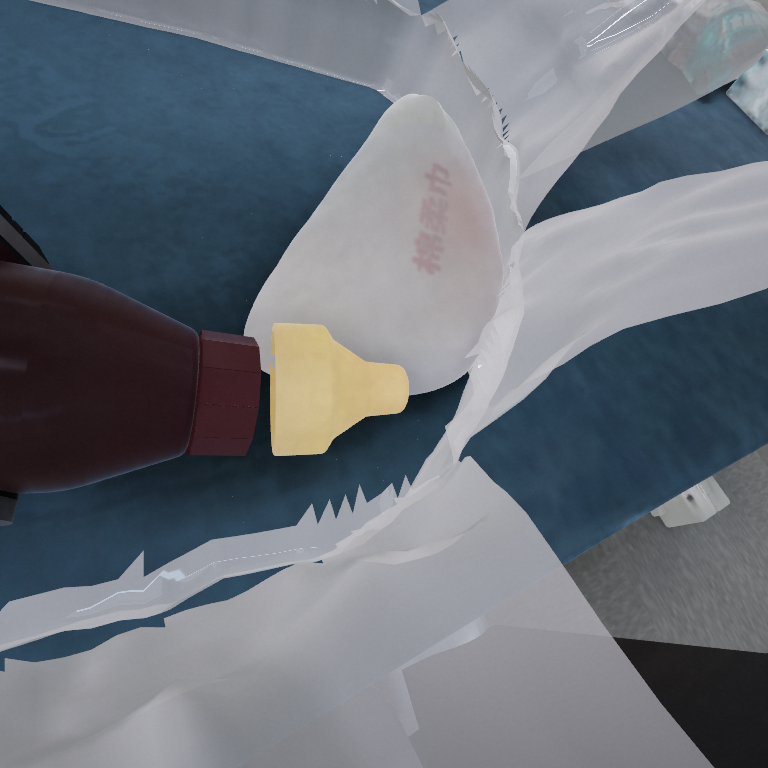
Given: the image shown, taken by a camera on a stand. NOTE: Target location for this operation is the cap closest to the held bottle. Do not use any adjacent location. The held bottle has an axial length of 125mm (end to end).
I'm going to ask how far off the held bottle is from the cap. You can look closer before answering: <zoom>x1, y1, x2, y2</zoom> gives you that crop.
<zoom>0, 180, 410, 590</zoom>
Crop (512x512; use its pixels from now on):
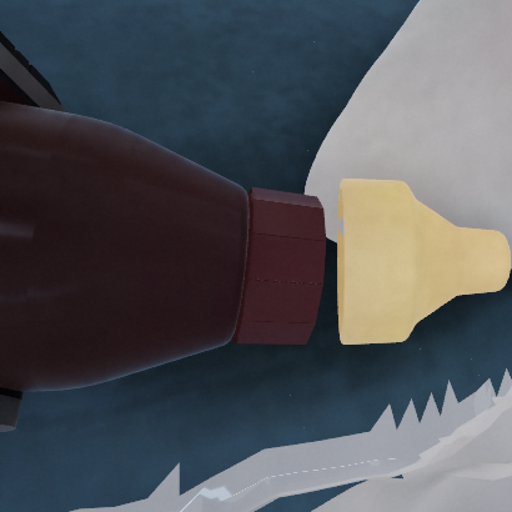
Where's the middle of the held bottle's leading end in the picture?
(307, 270)
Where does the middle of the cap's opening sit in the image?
(340, 261)
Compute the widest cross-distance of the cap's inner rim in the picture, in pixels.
149 px
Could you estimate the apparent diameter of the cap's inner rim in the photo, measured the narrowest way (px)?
7 px
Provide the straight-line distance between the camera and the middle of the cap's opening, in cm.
14.4 cm
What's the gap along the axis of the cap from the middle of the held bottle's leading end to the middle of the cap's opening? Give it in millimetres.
8.1 mm
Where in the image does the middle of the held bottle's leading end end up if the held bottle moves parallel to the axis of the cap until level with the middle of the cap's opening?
(341, 270)
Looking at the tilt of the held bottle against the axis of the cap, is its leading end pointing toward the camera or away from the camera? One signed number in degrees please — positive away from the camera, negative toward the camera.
+12
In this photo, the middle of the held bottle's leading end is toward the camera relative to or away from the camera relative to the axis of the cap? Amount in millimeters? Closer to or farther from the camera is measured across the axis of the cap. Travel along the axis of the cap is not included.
Can't tell exactly from this view: probably between 16.0 mm toward and 13.0 mm away. I'd look again from closer, or from another side.
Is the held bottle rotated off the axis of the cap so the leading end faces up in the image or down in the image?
Down
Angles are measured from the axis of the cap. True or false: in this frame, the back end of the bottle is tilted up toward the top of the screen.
True
